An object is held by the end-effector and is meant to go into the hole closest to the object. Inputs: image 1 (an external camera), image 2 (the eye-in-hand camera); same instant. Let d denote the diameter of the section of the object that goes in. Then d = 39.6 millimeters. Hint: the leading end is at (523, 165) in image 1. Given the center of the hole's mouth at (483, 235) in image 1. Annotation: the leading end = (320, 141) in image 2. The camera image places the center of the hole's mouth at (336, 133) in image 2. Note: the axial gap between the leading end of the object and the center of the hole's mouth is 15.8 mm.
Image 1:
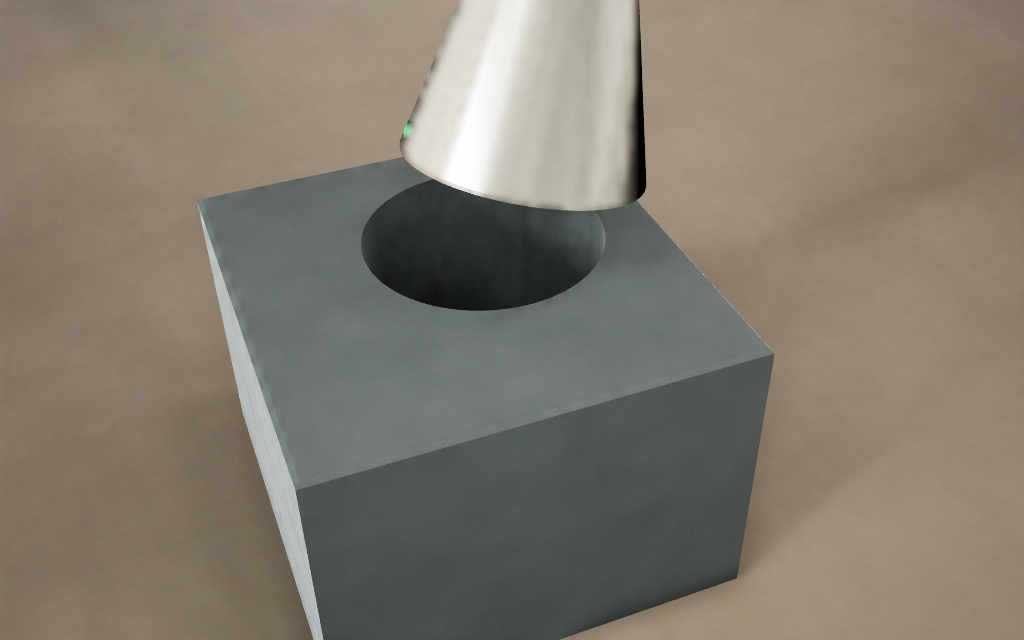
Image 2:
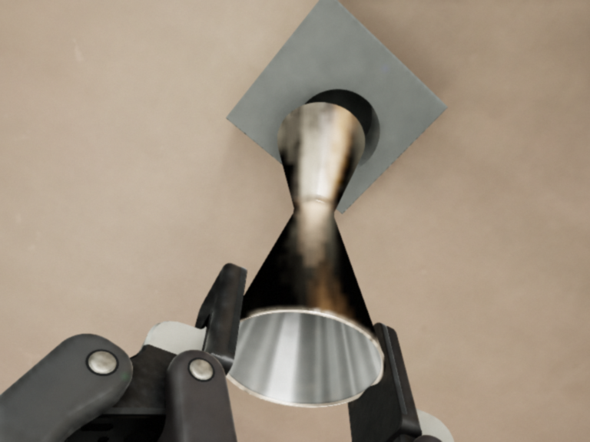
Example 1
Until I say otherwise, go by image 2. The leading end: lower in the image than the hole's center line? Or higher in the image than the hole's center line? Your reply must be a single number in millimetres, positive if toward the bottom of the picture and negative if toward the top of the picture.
0
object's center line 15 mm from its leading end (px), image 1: (539, 72)
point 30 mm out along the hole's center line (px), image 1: (477, 74)
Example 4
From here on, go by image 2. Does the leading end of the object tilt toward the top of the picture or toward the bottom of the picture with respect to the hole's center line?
up
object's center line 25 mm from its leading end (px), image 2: (317, 173)
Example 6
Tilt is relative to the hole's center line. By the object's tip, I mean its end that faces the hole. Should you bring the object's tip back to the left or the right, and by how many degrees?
The left, 3°
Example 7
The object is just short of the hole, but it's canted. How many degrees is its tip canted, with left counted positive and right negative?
-3°
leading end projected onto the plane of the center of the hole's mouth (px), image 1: (523, 246)
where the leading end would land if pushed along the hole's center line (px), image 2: (320, 133)
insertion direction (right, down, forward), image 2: [0.04, -0.41, 0.91]
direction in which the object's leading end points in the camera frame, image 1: [-0.17, 0.89, 0.42]
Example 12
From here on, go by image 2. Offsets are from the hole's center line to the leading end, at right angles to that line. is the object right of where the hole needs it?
no
